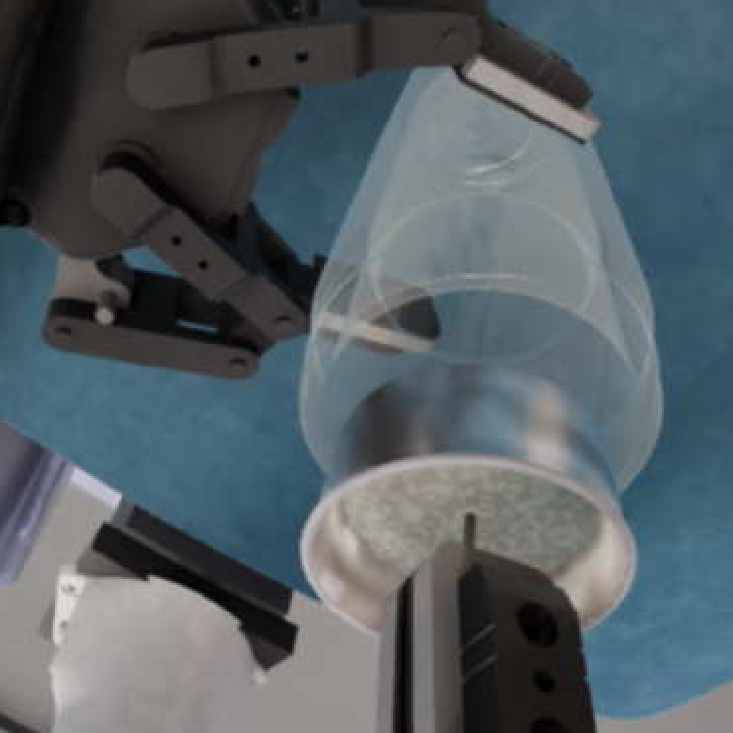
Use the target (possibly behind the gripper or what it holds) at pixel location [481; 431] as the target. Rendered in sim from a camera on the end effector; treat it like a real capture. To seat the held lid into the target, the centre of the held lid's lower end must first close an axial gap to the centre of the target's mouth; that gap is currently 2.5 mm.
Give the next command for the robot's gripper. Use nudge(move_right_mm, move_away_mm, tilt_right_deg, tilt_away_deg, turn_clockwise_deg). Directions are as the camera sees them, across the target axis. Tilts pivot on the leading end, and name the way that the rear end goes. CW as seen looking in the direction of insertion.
nudge(1.2, -7.9, 0, 0, 0)
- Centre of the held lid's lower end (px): (472,474)
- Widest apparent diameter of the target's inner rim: 322 px
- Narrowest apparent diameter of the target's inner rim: 238 px
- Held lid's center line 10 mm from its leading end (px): (470,518)
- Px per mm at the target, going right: 6.0
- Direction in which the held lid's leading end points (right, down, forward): [0.01, -0.61, 0.79]
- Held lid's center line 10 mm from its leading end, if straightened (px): (470,518)
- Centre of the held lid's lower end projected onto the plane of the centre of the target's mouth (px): (473,463)
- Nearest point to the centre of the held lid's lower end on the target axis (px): (480,441)
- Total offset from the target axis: 8.0 mm
